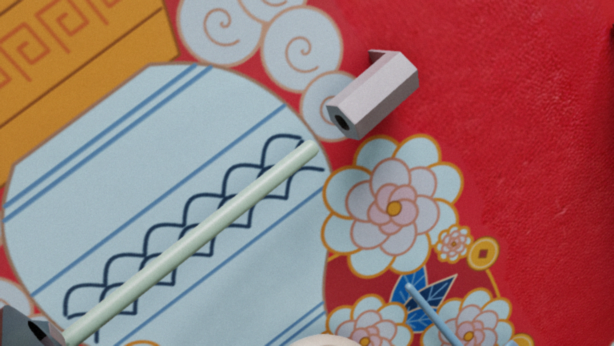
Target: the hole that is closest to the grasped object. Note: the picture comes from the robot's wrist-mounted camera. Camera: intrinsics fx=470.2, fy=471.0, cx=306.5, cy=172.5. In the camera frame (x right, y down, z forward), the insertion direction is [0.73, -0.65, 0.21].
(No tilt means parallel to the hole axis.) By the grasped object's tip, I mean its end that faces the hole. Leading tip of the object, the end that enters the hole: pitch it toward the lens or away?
Toward the lens

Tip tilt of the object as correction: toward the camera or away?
As correction, the tip should be tilted 6.4° toward the camera.

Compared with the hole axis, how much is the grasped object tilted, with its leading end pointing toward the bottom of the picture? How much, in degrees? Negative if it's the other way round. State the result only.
2.5

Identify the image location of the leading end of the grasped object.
(315,144)

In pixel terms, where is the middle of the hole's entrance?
(342,122)

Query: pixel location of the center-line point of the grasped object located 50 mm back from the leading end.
(202,234)

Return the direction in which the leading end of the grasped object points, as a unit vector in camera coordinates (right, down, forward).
[0.74, -0.60, 0.32]

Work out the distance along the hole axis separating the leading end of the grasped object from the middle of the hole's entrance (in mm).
12.9 mm

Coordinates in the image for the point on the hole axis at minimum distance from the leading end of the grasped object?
(316,145)

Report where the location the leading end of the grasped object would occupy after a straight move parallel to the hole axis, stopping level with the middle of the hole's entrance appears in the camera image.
(341,121)

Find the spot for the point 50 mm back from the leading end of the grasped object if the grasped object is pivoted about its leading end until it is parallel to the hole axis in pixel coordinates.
(206,239)

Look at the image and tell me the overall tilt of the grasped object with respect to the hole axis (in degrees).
6.9°
